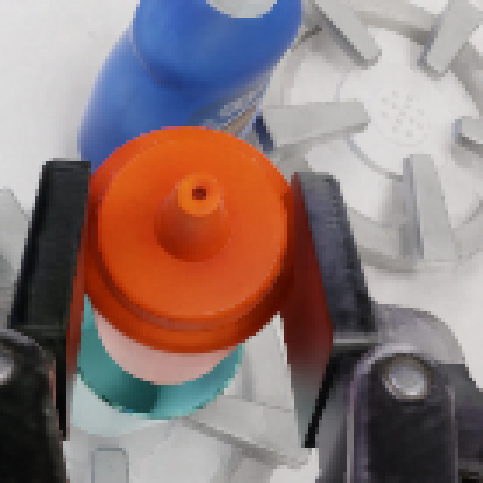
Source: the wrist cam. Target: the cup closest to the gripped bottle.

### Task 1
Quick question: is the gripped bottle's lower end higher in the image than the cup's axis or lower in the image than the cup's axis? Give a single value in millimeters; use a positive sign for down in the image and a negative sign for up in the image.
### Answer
0.2
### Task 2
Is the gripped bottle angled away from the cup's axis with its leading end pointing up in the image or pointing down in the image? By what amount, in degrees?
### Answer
9 deg up
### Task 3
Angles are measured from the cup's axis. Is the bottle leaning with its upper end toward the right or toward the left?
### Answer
Its upper end is leaning toward the left.
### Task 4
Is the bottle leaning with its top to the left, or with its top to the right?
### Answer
Top to the left
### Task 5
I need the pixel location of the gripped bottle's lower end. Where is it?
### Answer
(167, 312)
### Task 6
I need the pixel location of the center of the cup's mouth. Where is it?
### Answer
(155, 326)
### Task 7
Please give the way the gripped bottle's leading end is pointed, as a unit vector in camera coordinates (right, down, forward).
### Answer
[0.00, 0.22, 0.98]
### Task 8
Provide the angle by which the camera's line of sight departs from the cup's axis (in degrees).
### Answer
21
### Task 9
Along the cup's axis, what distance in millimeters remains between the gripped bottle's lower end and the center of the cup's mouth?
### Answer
Unclear at this size: about 0 to 23 mm. A closer look would settle it.
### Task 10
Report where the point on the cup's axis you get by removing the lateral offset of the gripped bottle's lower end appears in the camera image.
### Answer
(168, 311)
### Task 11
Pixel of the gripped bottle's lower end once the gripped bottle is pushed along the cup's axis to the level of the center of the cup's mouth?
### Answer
(154, 327)
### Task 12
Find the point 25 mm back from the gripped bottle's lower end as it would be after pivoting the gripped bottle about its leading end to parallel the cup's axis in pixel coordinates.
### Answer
(195, 280)
